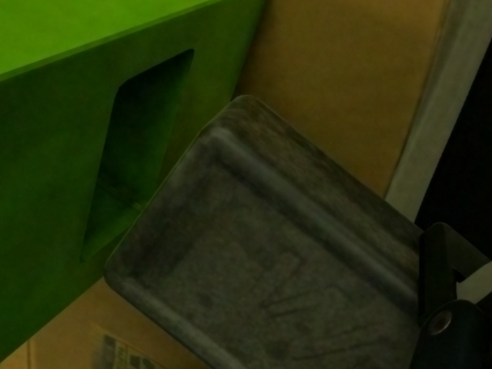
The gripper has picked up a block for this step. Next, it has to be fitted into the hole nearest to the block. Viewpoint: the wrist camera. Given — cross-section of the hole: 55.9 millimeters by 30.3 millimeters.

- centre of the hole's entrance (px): (135, 159)
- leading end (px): (167, 178)
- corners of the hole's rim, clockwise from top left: (117, 82), (196, 46), (147, 212), (77, 267)
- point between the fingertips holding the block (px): (377, 317)
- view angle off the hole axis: 67°
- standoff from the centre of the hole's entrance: 11.0 mm
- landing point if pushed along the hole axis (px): (131, 155)
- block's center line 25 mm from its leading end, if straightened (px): (256, 234)
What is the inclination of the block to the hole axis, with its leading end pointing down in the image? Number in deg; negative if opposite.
-6
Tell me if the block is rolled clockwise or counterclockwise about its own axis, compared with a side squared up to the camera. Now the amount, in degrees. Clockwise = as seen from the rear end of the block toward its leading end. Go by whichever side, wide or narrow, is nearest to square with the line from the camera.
31° counterclockwise
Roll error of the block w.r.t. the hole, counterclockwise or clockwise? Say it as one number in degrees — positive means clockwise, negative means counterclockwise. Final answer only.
11
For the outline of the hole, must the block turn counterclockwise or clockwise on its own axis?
counterclockwise
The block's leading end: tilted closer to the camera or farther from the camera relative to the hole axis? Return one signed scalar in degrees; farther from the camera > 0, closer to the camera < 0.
-16
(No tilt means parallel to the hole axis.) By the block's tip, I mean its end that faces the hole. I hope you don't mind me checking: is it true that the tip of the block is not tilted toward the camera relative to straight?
No
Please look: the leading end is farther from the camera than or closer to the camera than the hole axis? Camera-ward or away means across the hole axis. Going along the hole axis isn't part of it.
closer
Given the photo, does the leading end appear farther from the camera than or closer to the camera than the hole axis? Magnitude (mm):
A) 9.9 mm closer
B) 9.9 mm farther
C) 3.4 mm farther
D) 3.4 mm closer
D
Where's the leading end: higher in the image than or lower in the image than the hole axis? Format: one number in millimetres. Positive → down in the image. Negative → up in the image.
-0.4
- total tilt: 17°
